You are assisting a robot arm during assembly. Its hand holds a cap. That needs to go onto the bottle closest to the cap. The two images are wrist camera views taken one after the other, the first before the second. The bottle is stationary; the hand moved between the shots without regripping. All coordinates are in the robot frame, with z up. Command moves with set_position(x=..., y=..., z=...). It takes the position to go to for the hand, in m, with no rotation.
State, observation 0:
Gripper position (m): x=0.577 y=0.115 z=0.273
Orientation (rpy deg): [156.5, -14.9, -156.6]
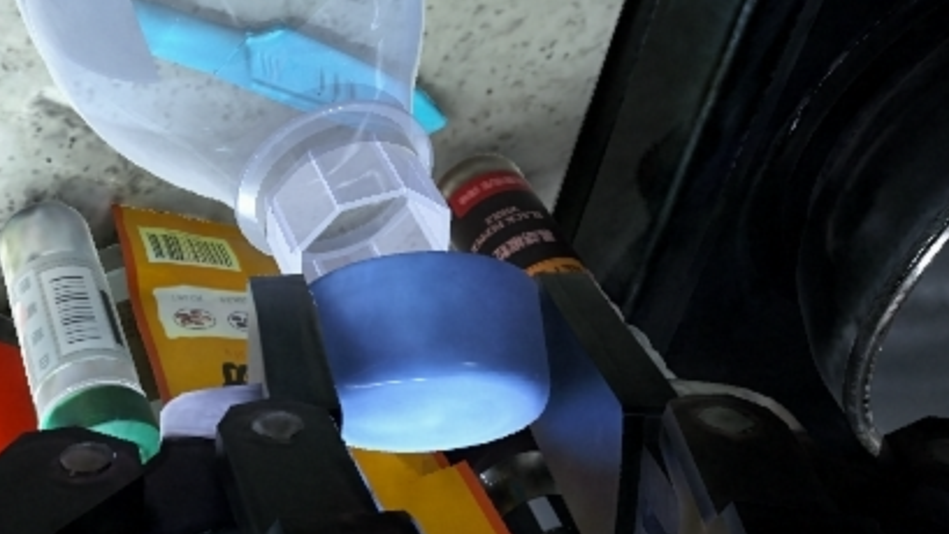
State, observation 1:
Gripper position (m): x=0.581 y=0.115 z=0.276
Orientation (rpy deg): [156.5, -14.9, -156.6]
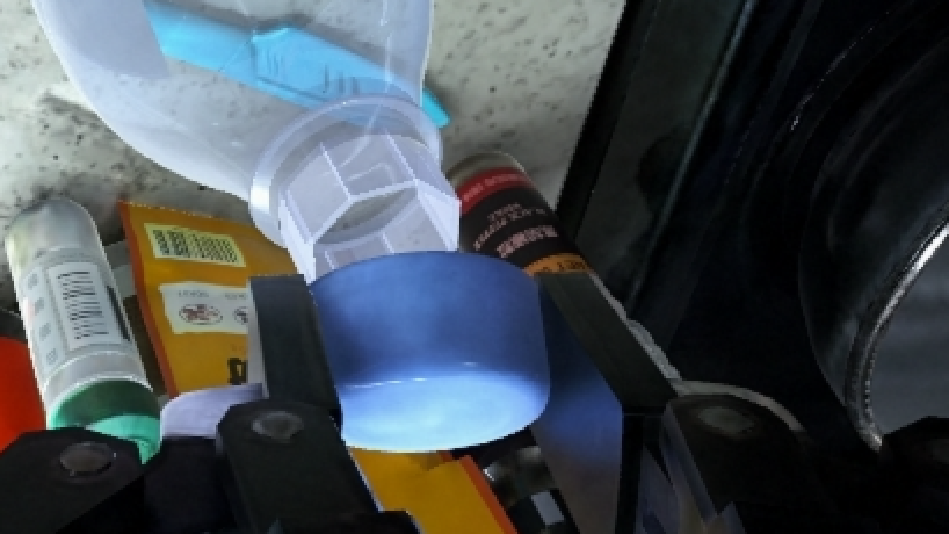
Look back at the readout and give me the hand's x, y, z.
x=0.581 y=0.115 z=0.276

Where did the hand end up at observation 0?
x=0.577 y=0.115 z=0.273
